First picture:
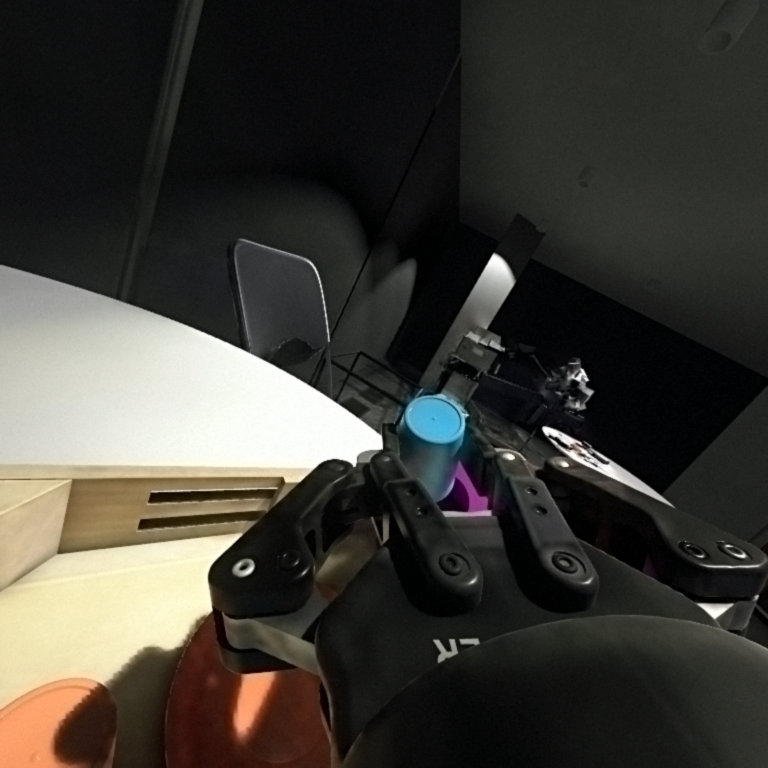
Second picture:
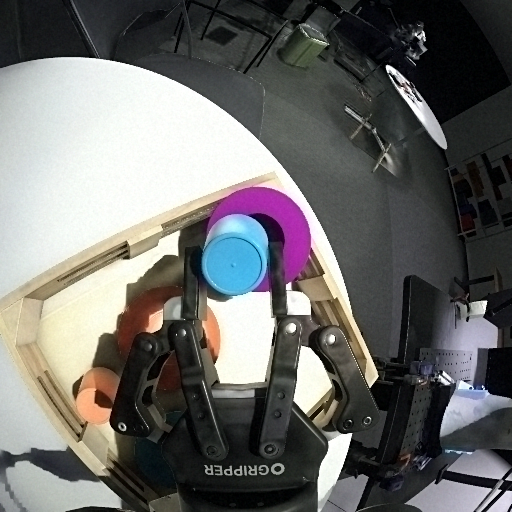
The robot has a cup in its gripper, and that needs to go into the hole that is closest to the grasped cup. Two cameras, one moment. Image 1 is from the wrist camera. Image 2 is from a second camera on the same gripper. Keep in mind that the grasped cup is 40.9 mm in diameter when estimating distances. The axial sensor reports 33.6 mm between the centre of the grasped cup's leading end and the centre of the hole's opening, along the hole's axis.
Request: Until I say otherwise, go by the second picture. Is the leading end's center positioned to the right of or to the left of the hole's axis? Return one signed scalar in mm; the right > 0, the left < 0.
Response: -9.2
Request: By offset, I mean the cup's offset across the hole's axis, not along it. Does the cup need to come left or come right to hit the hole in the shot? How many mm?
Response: Right, 9.2 mm
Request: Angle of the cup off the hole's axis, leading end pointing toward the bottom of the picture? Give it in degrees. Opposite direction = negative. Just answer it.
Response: -3
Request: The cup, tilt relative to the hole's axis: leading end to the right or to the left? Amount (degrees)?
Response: Left, 9°
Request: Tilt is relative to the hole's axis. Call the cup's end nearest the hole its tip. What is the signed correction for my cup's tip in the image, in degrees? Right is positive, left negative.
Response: 9°
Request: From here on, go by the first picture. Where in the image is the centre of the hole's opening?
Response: [436, 498]
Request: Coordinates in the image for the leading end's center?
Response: [420, 471]
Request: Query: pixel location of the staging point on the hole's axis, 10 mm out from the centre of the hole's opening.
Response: [436, 491]
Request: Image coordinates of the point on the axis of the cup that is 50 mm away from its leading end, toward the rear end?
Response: [433, 421]
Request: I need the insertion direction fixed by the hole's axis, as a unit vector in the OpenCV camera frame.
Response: [0.12, 0.73, 0.67]
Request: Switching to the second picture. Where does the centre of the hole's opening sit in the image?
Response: [257, 240]
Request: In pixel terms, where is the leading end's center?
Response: [237, 245]
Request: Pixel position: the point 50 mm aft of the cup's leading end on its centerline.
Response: [233, 263]
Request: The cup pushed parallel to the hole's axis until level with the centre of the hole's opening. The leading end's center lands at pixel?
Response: [245, 239]
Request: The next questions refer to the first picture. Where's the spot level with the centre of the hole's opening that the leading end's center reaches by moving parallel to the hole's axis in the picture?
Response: [422, 498]
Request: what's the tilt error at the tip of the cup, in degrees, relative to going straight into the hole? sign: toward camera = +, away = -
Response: -2°
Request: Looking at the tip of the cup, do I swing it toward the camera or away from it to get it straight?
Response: Toward
